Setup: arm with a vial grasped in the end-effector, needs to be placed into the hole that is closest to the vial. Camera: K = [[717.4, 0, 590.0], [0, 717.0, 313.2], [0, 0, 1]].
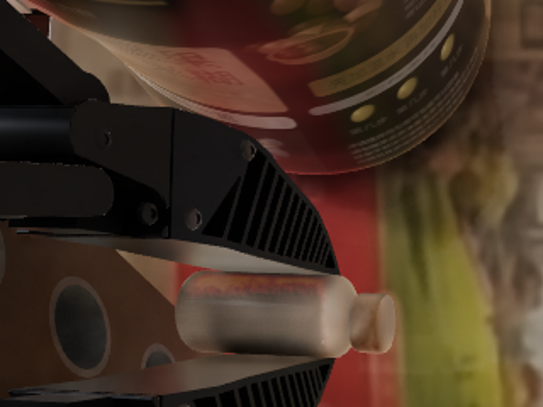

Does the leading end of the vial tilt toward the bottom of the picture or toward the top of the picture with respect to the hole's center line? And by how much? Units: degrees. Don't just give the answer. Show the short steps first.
Leading end at [197, 310]
30 mm back along its center line: [313, 316]
If it were straight, that would be at [320, 293]
The difference has a component of 20.6 px toward the bottom of the picture
At about 3.96 px/mm, that's 20.6 / 3.96 = 5.2 mm
Its tail end leans asin(5.2 / 30) = 10° that way, so its leading end points toward the top of the picture
=> 10 deg up

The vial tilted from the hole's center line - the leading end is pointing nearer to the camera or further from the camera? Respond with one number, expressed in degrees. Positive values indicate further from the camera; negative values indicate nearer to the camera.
12

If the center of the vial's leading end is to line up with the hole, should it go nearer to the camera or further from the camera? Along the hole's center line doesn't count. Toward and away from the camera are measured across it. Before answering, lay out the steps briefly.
Leading end at [197, 310], hole at [82, 327]
Gap along the axis ≈ 29.4 mm
Pushed straight in, it lands at [73, 327]
Its miss has a component of 9.1 px nearer to the camera
Scale that way ≈ 2.32 px/mm
Offset = 9.1 / 2.32 = 3.9 mm
=> further
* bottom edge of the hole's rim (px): [90, 369]
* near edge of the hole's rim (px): [55, 330]
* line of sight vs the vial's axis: 57 deg
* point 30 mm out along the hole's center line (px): [206, 309]
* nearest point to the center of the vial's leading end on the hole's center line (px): [204, 310]
